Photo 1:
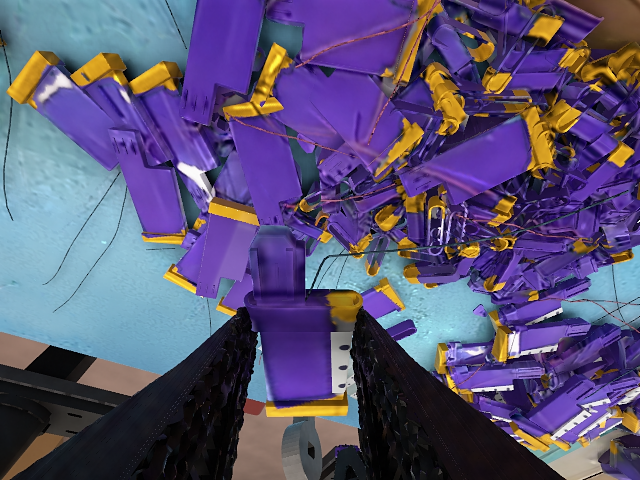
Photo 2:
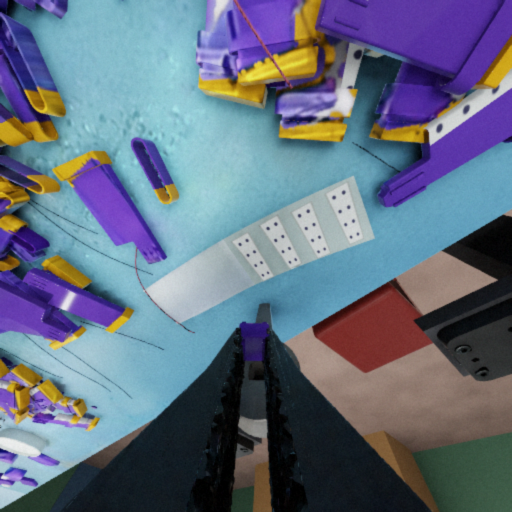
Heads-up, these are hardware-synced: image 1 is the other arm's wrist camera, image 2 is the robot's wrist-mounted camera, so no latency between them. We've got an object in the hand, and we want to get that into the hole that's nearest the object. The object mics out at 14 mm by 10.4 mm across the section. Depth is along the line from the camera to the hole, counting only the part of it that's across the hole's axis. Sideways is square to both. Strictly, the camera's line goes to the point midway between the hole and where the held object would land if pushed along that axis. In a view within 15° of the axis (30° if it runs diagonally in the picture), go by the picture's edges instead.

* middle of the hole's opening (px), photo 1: (311, 450)
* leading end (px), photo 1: (336, 453)
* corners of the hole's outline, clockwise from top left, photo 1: (308, 440), (314, 446), (314, 460), (307, 453)
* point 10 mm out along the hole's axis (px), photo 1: (320, 448)
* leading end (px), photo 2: (254, 354)
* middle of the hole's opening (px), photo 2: (260, 370)
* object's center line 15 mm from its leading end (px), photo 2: (254, 339)
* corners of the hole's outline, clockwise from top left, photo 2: (249, 362), (271, 361), (271, 380), (247, 380)
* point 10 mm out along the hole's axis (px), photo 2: (257, 360)
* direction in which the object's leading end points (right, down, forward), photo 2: [0.00, 0.80, 0.59]
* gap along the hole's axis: 26.2 mm
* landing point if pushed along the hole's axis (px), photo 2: (261, 382)
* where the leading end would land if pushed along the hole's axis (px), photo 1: (311, 459)
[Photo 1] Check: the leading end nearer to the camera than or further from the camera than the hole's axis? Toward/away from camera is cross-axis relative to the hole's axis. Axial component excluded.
nearer
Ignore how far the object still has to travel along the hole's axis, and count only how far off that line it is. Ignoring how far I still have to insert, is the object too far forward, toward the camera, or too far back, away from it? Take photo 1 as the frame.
It's too far forward.
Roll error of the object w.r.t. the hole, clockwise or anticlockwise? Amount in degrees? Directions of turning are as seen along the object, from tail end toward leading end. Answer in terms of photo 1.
3.2° anticlockwise
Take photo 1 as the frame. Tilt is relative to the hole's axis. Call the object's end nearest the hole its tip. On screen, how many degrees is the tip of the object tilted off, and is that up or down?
12.9°, up
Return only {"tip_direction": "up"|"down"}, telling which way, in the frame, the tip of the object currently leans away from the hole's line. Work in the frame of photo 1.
{"tip_direction": "up"}
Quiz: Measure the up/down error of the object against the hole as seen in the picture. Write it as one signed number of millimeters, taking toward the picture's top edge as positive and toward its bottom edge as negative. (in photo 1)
-7.1 mm
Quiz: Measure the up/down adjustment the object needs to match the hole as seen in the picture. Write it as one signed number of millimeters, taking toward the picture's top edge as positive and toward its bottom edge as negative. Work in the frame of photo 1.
+7.1 mm
